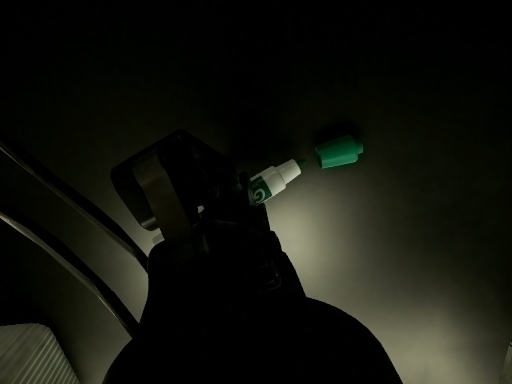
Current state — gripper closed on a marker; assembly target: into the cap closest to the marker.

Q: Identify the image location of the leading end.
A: (305, 160)
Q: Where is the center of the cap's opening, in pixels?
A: (318, 157)
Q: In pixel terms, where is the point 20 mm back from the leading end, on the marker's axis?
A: (280, 176)
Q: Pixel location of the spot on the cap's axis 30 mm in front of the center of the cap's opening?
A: (275, 169)
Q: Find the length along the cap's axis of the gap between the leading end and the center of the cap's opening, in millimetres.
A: 9.2 mm
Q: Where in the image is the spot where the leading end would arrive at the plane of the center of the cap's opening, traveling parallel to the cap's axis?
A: (318, 157)
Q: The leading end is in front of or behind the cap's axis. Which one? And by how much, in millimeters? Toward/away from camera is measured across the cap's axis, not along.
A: Hard to tell from this view: probably between 15.0 mm in front and 3.0 mm behind. I'd look again from closer, or from another side.
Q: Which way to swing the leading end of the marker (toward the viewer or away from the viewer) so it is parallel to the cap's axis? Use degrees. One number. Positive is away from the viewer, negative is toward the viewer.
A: -9.7
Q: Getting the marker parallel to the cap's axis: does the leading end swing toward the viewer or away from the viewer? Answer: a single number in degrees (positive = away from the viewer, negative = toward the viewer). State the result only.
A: -9.7
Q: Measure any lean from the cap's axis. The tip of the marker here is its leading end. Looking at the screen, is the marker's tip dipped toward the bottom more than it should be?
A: No
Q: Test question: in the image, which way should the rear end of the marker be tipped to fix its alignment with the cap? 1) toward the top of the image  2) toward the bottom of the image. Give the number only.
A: 1
